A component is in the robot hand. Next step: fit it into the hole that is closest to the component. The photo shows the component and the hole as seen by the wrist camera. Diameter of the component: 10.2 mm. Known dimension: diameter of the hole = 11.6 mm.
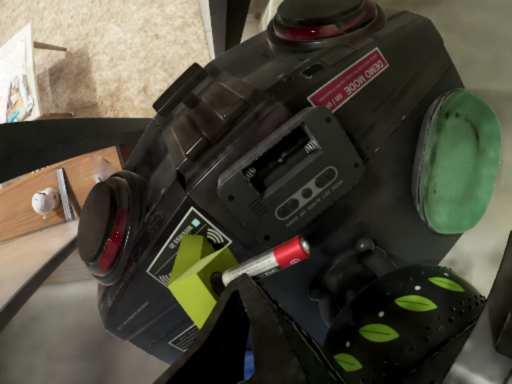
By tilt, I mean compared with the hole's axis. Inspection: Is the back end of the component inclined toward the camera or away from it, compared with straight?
The back end is inclined 1.9° away from the camera.

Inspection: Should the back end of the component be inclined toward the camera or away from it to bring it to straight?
The back end should be inclined 1.9° toward the camera.

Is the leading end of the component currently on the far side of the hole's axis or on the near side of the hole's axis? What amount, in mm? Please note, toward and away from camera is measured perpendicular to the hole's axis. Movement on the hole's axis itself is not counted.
3.0 mm to the far side

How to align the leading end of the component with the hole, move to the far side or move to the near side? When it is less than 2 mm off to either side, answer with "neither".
near side

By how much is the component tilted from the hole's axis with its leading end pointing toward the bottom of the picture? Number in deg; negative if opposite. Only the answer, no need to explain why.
0.3

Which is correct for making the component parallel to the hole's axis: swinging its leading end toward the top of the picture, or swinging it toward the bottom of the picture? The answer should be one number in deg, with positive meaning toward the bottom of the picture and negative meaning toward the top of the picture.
-0.3
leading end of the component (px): (228, 280)
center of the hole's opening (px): (220, 283)
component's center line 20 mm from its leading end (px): (260, 266)
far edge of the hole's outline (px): (227, 281)
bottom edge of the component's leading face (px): (232, 289)
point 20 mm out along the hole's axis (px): (250, 271)
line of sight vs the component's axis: 52.9 degrees
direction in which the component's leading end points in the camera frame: [-0.79, 0.50, 0.36]
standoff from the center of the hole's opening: 3.5 mm
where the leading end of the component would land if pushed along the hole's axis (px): (223, 282)
